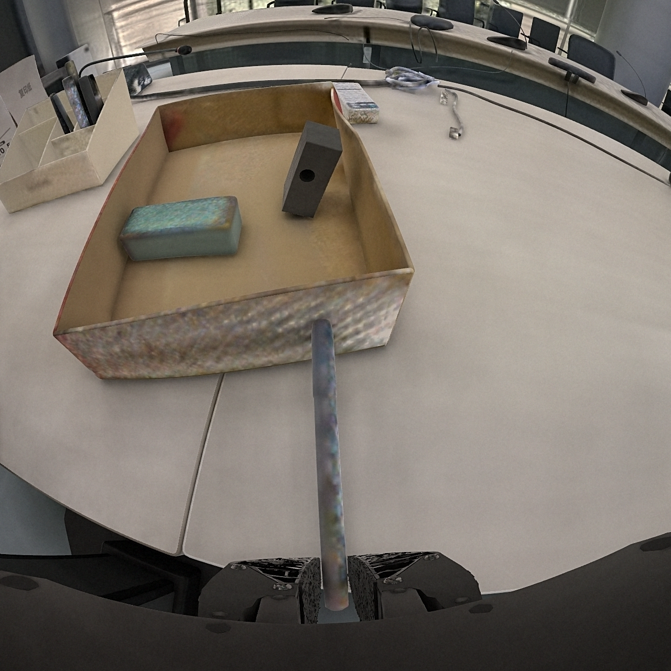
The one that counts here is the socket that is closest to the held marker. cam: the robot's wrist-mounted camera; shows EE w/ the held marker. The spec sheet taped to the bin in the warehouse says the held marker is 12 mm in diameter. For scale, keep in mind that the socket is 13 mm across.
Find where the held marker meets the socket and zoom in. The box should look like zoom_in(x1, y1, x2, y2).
zoom_in(150, 140, 460, 450)
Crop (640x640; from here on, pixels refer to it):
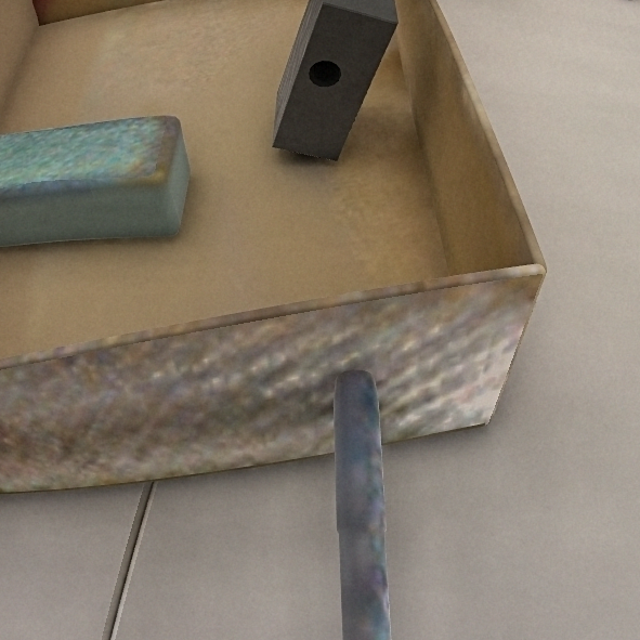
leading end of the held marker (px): (355, 377)
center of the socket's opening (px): (324, 74)
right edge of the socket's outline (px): (341, 73)
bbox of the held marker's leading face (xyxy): [335, 366, 374, 388]
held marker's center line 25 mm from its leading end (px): (358, 461)
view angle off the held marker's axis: 57.3 degrees
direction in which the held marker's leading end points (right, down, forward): [-0.06, -0.86, 0.51]
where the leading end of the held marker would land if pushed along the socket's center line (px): (344, 82)

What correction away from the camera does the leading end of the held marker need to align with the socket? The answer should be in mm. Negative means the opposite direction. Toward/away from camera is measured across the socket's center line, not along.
-4

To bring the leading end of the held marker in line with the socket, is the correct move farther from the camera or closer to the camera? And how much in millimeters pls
4 mm closer
